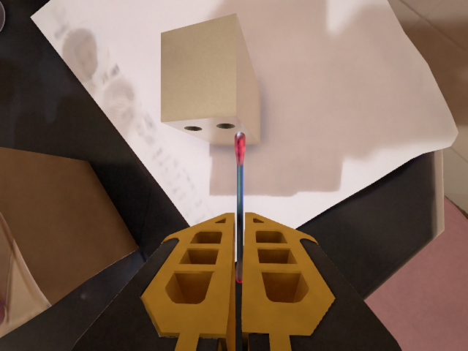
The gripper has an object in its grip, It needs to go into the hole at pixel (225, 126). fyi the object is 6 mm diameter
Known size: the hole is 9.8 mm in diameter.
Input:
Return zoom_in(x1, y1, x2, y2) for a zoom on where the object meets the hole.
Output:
zoom_in(180, 110, 280, 210)
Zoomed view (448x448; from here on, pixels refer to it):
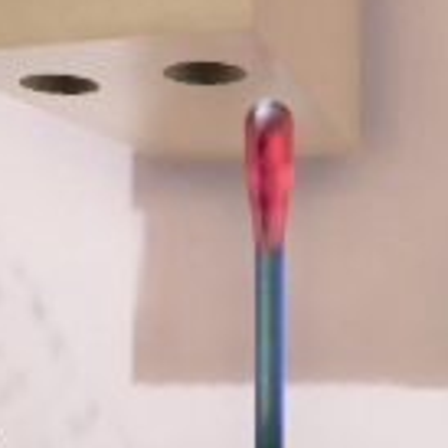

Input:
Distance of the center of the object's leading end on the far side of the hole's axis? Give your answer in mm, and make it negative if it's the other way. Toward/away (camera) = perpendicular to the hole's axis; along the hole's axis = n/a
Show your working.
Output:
Leading end at (269,100), hole at (204,73)
Gap along the axis ≈ 2.1 mm
Pushed straight in, it lands at (269,83)
Its miss has a component of 8.7 px away from the camera
Scale that way ≈ 2.28 px/mm
Offset = 8.7 / 2.28 = 3.8 mm
Answer: 3.8

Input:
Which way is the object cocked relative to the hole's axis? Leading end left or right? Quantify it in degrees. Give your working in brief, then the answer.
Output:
Leading end at (269,100)
30 mm back along its center line: (269,351)
If it were straight, that would be at (267,351)
The difference has a component of 1.5 px right
At about 8.35 px/mm, that's 1.5 / 8.35 = 0.2 mm
Its tail end leans asin(0.2 / 30) = 0° that way
Answer: 0°
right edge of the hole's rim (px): (247,74)
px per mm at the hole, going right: 8.7
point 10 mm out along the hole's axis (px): (204,161)
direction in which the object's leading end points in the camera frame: [0.00, -1.00, 0.00]
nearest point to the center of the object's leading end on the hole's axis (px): (204,92)
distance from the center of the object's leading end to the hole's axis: 8.5 mm
